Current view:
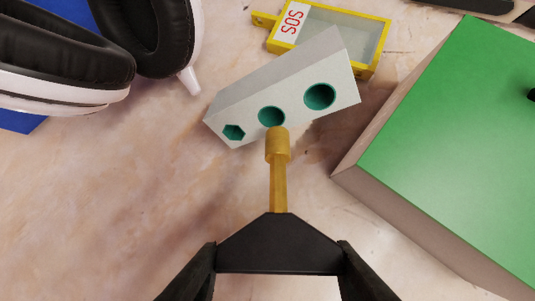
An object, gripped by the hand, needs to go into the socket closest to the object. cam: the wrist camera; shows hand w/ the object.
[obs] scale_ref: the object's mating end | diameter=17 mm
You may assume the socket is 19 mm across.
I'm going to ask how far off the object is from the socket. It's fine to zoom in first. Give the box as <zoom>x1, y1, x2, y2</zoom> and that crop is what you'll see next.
<zoom>210, 90, 350, 230</zoom>
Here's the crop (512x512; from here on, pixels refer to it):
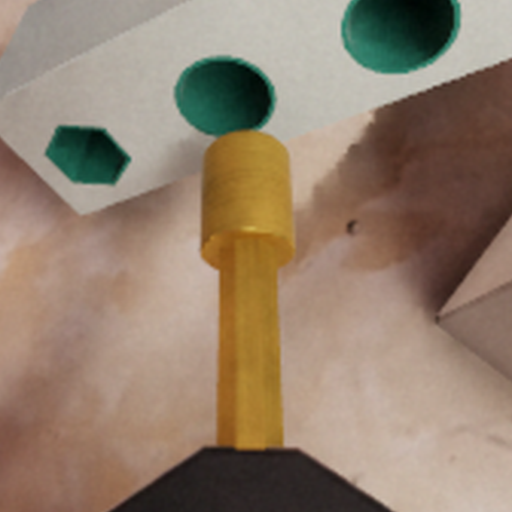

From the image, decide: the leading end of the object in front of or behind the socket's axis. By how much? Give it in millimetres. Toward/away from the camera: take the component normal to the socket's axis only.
0.8 mm behind

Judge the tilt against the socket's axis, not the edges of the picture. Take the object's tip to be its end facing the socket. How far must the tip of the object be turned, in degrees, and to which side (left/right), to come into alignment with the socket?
6 degrees, right

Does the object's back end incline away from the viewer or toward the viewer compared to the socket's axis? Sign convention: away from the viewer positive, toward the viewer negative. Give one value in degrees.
10
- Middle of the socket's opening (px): [224, 99]
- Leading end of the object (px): [246, 153]
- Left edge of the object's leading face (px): [203, 151]
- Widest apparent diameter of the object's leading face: 85 px
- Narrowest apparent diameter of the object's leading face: 51 px
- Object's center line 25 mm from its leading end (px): [247, 269]
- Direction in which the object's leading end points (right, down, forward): [0.02, -0.86, 0.51]
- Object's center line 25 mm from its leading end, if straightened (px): [234, 254]
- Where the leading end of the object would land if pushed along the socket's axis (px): [251, 106]
